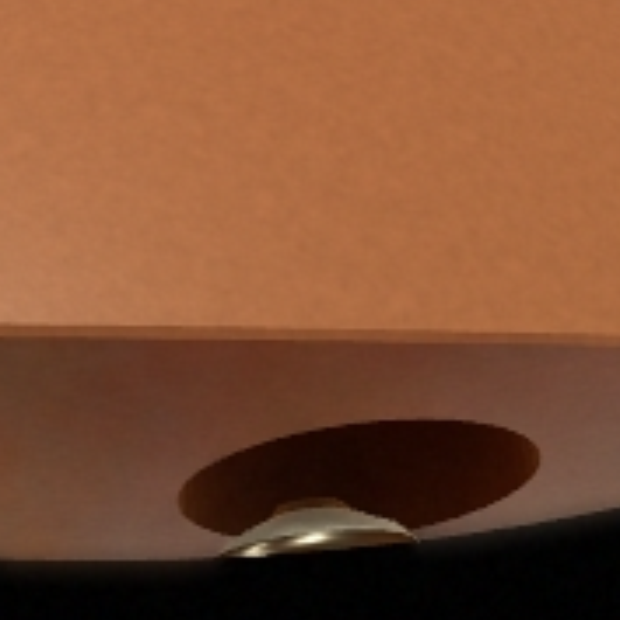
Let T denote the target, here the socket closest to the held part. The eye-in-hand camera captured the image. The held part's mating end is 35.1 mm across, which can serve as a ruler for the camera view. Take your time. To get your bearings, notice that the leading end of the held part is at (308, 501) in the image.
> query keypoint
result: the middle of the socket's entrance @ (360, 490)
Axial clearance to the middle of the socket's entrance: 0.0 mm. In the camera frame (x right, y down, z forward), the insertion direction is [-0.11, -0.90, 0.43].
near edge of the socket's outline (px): (357, 422)
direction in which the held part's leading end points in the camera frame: [-0.11, -0.92, 0.38]
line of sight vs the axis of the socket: 72.2°
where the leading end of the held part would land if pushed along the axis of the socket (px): (308, 501)
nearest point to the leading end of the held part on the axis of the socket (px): (360, 490)
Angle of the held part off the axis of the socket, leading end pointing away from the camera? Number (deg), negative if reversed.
-2.8
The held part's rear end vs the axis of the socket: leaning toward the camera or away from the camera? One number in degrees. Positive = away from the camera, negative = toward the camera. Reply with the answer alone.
+2.8
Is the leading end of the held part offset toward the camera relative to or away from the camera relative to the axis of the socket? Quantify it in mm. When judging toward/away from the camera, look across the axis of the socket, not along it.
away, 2 mm
